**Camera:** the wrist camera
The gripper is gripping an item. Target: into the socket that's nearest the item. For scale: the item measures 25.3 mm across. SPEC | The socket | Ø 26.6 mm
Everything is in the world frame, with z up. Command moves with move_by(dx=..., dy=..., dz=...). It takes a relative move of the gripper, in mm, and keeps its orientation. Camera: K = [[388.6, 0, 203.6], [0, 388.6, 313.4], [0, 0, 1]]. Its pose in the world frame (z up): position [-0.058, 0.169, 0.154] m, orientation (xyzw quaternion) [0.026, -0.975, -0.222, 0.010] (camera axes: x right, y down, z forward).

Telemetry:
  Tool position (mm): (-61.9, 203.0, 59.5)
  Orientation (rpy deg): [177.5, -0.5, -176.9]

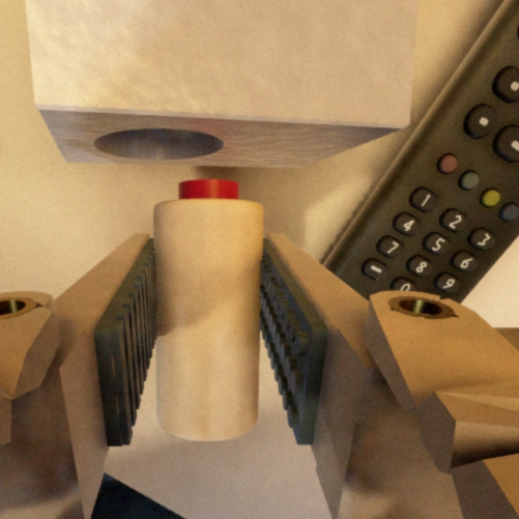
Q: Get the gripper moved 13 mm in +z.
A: move_by(dx=0.0, dy=0.0, dz=13.0)
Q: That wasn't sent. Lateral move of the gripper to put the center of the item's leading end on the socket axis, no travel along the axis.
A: move_by(dx=10.2, dy=-1.0, dz=6.7)
